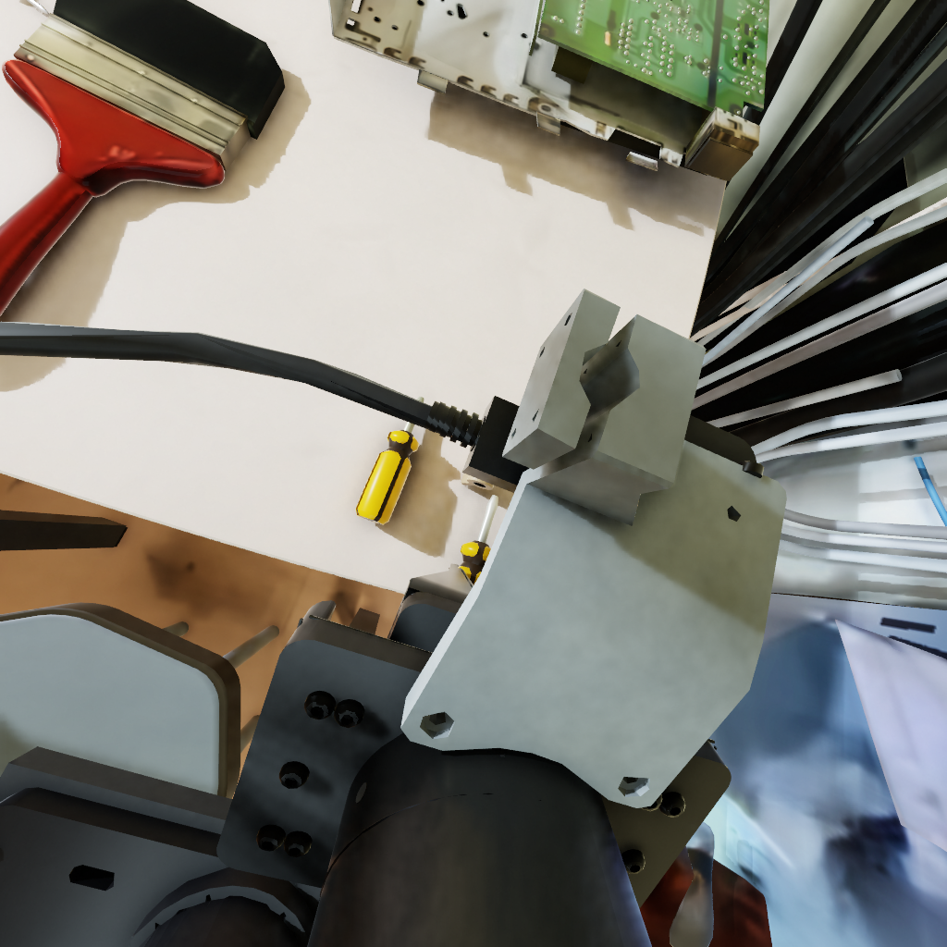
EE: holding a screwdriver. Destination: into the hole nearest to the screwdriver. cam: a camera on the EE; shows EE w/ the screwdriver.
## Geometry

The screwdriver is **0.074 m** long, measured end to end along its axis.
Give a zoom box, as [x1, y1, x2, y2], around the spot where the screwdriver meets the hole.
[430, 470, 540, 580]
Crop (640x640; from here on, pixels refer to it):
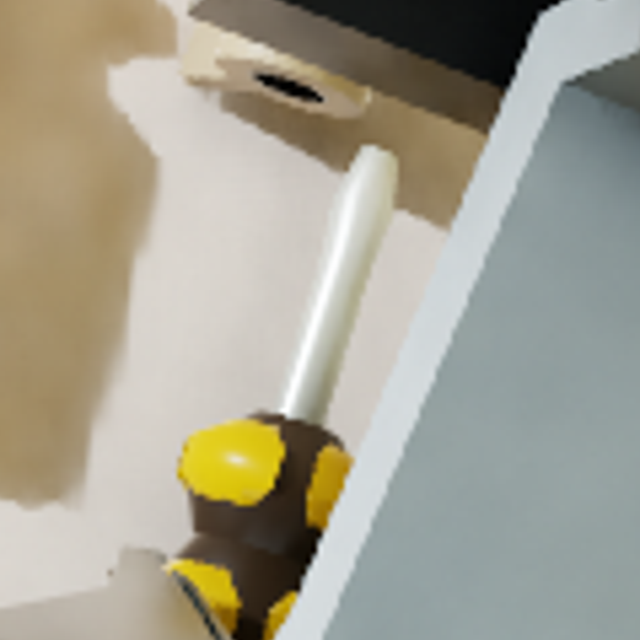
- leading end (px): (379, 154)
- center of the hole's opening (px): (288, 87)
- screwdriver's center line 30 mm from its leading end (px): (278, 489)
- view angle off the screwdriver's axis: 73 deg
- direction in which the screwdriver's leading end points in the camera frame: [0.29, -0.89, 0.34]
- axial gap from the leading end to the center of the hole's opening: 0.0033 m
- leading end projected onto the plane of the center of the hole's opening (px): (391, 118)
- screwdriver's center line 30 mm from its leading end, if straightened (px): (263, 488)
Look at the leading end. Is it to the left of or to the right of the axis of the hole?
right
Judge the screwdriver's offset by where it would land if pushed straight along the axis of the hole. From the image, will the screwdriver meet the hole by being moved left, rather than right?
Yes
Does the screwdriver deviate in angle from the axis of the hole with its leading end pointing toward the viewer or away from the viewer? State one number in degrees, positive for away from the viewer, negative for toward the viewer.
7
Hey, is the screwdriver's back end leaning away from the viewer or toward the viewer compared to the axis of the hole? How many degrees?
toward, 7 deg
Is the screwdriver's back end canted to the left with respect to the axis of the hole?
no
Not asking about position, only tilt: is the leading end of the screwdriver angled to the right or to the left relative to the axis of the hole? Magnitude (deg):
left, 2 deg
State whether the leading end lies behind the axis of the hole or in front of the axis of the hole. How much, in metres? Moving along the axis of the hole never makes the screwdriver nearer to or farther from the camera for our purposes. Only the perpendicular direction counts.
Hard to tell from this view: somewhere between 0.0110 m in front and 0.0000 m. I'd look again from closer, or from another side.
